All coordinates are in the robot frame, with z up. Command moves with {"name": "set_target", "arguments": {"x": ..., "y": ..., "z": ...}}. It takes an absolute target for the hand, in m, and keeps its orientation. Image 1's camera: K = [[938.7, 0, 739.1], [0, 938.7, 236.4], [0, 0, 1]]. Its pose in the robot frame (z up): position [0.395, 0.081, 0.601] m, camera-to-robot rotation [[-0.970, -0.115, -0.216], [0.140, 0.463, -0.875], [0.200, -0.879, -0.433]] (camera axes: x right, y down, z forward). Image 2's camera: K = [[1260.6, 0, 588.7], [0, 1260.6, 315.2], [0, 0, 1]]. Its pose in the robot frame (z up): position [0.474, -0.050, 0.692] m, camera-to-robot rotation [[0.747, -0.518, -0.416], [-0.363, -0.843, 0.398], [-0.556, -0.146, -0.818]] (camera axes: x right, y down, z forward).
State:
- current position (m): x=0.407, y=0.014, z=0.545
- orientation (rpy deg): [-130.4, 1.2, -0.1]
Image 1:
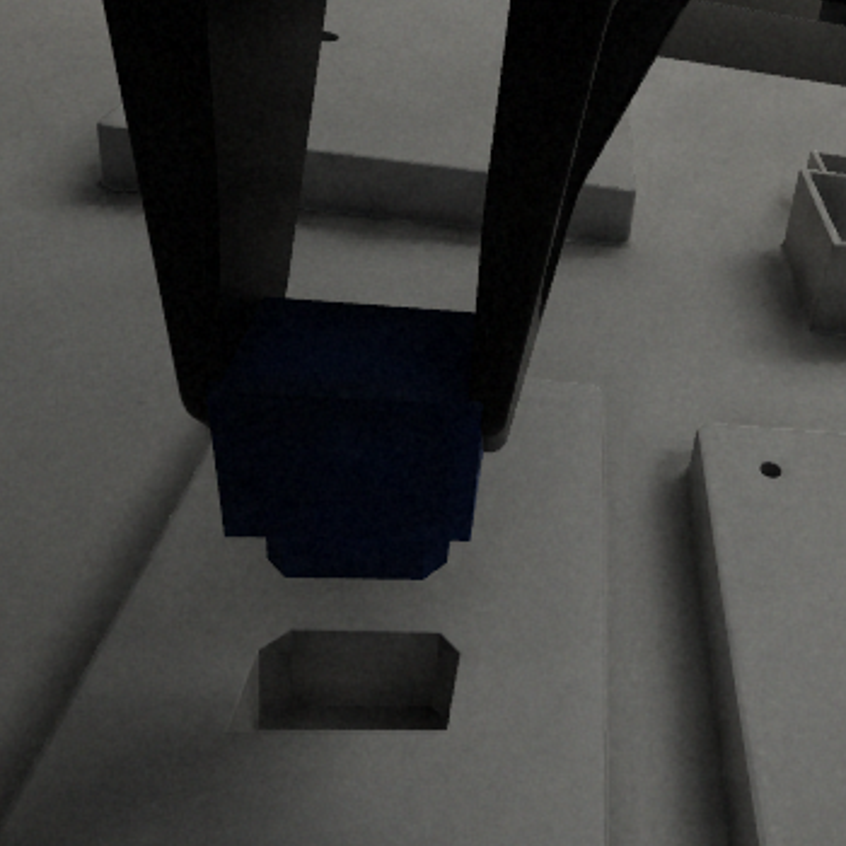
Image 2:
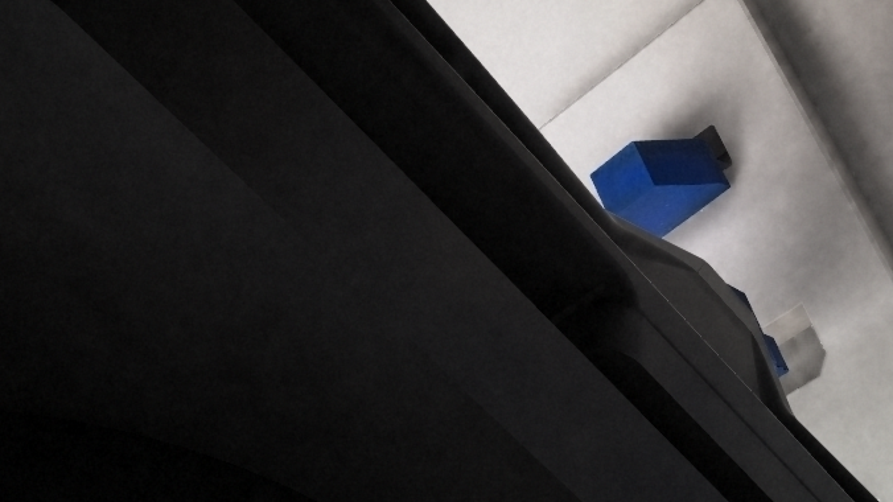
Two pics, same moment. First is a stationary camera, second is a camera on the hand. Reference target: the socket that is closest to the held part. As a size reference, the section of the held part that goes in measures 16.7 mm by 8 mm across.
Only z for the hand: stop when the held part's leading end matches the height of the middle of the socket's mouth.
{"name": "set_target", "arguments": {"x": 0.407, "y": 0.014, "z": 0.531}}

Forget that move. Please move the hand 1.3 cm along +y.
{"name": "set_target", "arguments": {"x": 0.407, "y": 0.027, "z": 0.545}}
